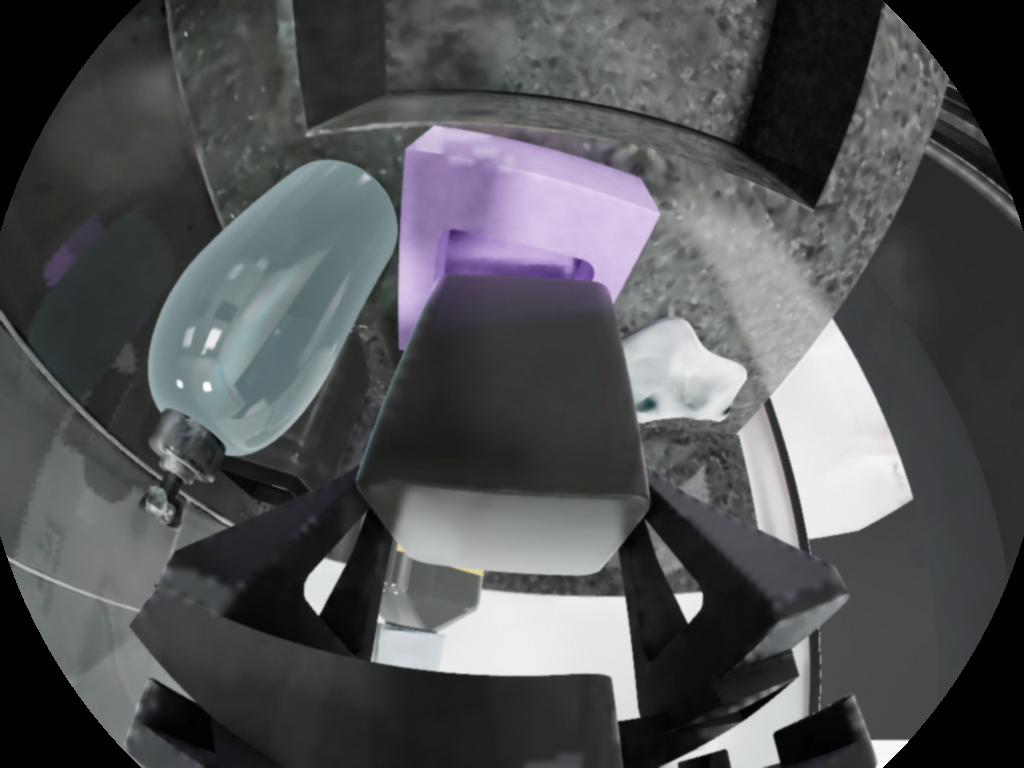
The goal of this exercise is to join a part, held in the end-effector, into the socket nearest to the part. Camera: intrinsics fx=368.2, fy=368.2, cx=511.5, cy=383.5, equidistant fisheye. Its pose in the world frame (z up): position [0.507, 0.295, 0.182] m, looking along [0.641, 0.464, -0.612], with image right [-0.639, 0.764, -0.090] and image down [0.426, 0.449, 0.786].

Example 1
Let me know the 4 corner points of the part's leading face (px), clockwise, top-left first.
[431, 273], [613, 282], [587, 400], [449, 392]
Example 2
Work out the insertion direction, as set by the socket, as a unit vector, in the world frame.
[0.00, 0.00, -1.00]
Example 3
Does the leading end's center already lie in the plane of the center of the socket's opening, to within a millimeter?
No
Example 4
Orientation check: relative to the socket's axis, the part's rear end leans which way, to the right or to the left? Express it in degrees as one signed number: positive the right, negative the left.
0
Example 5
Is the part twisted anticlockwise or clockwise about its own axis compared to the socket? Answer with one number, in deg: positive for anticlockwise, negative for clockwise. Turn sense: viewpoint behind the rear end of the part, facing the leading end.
13
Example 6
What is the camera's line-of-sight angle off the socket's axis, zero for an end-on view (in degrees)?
40°
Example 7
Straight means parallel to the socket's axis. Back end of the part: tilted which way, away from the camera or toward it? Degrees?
Toward the camera, 6°
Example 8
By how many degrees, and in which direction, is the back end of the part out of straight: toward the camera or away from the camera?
6°, toward the camera
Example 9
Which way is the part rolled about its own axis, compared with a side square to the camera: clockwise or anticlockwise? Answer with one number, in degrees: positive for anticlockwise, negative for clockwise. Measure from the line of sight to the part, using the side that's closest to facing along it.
3
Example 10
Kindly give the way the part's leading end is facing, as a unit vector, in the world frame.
[0.09, 0.05, -0.99]
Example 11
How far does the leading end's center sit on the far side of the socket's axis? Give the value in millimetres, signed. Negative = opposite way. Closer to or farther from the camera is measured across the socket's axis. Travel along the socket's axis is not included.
0.3
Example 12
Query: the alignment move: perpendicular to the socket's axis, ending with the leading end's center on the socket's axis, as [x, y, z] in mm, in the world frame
[5.0, -7.8, 0.0]
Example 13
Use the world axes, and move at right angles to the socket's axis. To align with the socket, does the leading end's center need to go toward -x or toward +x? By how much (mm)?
+x, 5.0 mm
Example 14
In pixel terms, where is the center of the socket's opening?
[504, 303]
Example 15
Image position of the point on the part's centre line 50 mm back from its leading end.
[510, 442]
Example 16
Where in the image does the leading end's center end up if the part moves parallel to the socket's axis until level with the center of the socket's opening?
[523, 306]
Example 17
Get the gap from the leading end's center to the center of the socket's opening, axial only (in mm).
25.2 mm
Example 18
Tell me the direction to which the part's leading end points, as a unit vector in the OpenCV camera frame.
[0.07, -0.72, 0.69]
